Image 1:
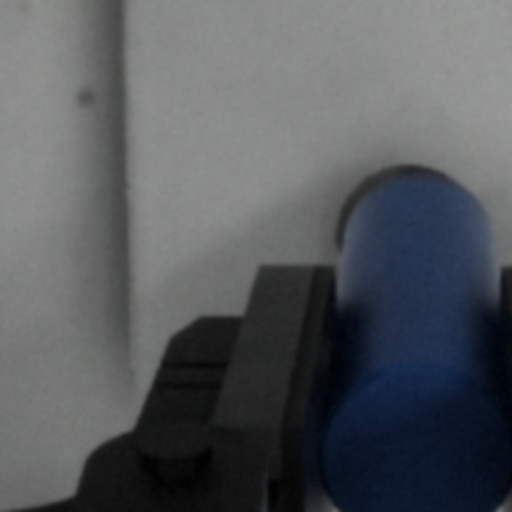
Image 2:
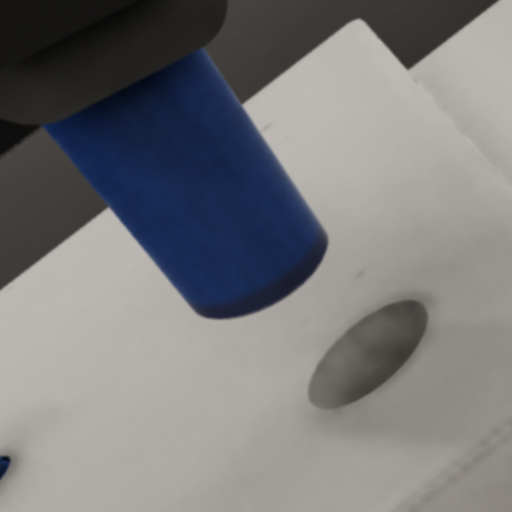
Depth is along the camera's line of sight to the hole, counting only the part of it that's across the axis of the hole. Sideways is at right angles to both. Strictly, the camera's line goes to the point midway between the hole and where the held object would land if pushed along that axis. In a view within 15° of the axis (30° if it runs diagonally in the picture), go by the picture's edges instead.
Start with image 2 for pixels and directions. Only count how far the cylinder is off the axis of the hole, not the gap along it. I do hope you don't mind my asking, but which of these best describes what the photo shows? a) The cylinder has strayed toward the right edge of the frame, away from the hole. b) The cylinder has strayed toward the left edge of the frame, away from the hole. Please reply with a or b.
b

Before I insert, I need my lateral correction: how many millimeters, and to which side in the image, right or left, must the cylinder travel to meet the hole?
1.9 mm, right

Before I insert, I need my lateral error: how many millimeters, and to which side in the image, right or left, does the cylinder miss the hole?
1.9 mm, left

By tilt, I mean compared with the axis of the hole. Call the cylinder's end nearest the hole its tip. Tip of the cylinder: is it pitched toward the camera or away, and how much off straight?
Away, 7°

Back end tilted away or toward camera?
toward

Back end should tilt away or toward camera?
away

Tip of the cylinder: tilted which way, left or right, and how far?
8° to the left

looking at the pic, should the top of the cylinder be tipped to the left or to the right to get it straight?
left

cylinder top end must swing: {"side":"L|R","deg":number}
{"side":"L","deg":8}
